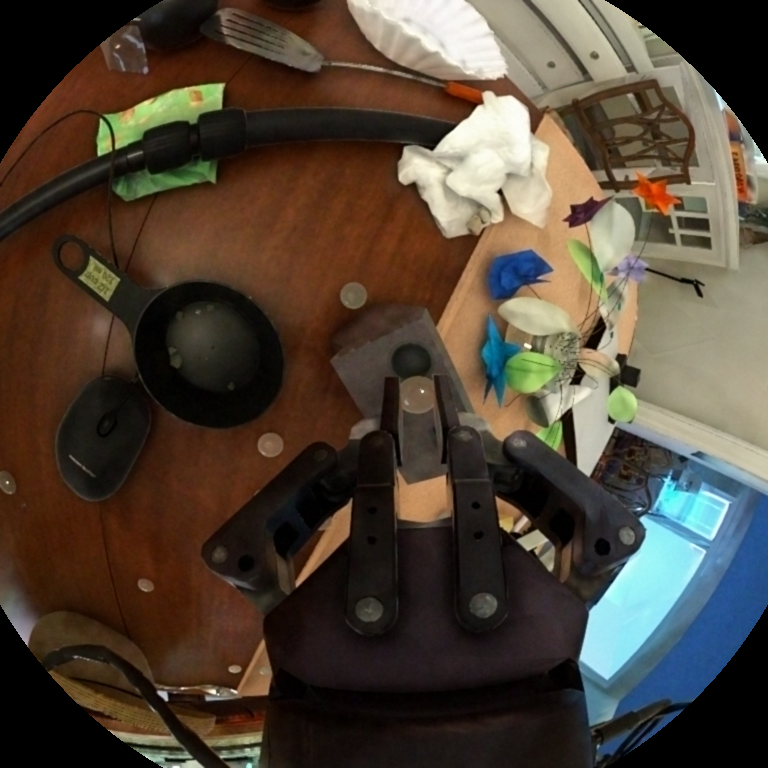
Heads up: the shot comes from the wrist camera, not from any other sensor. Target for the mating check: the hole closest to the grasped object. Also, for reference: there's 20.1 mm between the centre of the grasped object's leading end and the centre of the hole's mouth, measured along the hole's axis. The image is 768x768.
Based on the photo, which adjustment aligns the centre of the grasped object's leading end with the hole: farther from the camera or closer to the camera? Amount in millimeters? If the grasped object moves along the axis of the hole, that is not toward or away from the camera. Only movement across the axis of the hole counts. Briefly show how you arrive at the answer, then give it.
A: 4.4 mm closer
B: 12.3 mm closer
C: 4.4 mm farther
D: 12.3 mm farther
Leading end at (417, 390), hole at (411, 362)
Gap along the axis ≈ 20.1 mm
Pushed straight in, it lands at (421, 373)
Its miss has a component of 7.6 px farther from the camera
Scale that way ≈ 1.71 px/mm
Offset = 7.6 / 1.71 = 4.4 mm
Final answer: A
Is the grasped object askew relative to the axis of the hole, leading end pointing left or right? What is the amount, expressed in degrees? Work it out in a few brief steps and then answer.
Leading end at (417, 390)
10 mm back along its center line: (417, 403)
If it were straight, that would be at (414, 400)
The difference has a component of 3.8 px right
At about 2.21 px/mm, that's 3.8 / 2.21 = 1.7 mm
Its tail end leans asin(1.7 / 10) = 10° that way, so its leading end points left
Final answer: left, 10°
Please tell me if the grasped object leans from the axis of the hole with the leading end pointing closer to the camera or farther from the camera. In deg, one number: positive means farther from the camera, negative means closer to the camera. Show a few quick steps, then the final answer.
Leading end at (417, 390)
10 mm back along its center line: (417, 403)
If it were straight, that would be at (414, 400)
The difference has a component of 2.0 px farther from the camera
At about 1.92 px/mm, that's 2.0 / 1.92 = 1.0 mm
Its tail end leans asin(1.0 / 10) = 6° that way, so its leading end points closer to the camera
Final answer: -6
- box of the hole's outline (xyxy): [391, 343, 431, 380]
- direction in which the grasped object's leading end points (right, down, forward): [0.06, -0.57, 0.82]
